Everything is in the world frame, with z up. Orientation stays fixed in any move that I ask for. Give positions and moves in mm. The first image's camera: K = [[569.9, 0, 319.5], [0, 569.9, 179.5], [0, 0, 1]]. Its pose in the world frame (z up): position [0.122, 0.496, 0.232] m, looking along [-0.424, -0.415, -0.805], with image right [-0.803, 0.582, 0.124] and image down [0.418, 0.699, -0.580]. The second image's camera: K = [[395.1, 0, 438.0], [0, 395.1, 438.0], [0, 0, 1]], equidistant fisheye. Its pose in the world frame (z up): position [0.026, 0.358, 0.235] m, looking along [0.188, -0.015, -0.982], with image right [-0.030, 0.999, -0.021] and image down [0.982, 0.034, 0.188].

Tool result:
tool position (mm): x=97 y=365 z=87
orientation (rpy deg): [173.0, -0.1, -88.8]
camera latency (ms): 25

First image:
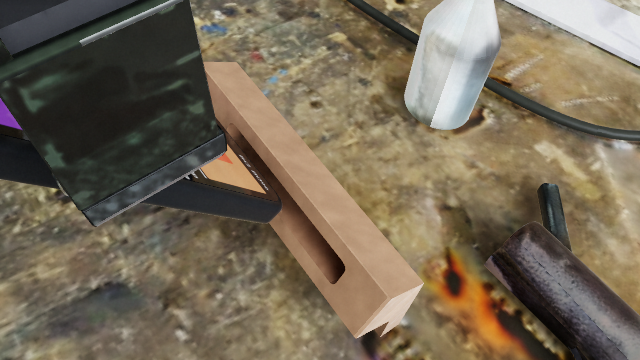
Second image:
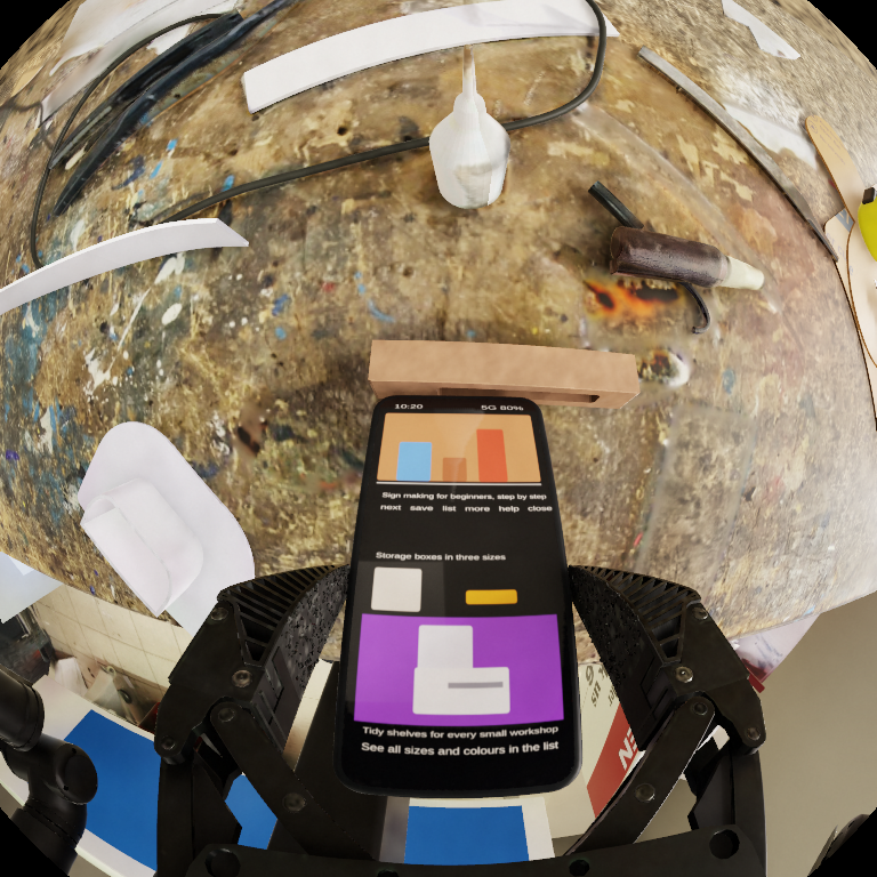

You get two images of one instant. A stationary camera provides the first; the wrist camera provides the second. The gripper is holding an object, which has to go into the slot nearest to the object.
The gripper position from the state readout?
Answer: x=97 y=365 z=87
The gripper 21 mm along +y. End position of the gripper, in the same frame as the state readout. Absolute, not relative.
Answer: x=97 y=386 z=87
